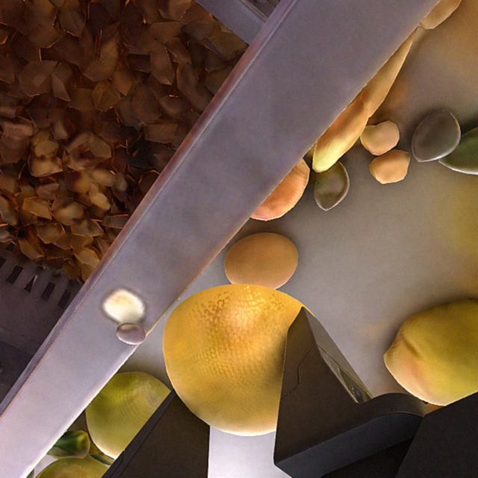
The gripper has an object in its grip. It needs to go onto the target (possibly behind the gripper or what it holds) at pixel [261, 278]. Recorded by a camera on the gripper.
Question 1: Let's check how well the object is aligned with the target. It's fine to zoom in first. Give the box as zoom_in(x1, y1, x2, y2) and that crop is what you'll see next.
zoom_in(90, 190, 370, 470)
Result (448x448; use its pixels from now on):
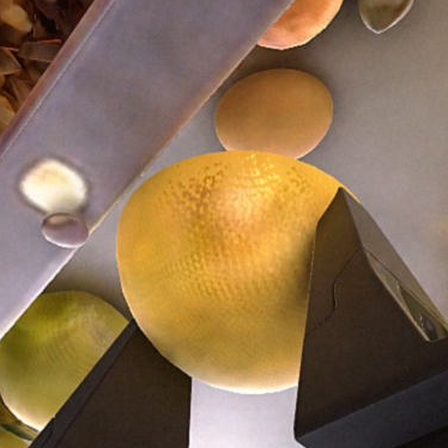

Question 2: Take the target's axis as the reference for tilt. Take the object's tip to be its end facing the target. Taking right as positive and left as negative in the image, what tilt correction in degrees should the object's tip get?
3°

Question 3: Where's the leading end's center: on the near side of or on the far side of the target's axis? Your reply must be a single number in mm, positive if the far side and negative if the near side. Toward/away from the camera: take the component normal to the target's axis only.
4

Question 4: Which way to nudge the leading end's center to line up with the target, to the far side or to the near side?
near side

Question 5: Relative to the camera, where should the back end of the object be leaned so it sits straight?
Toward the camera
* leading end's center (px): [242, 250]
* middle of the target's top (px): [274, 142]
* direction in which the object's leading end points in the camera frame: [-0.03, -0.60, 0.80]
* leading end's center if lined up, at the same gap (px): [276, 238]
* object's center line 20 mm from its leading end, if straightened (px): [240, 322]
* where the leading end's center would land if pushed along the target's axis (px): [245, 153]
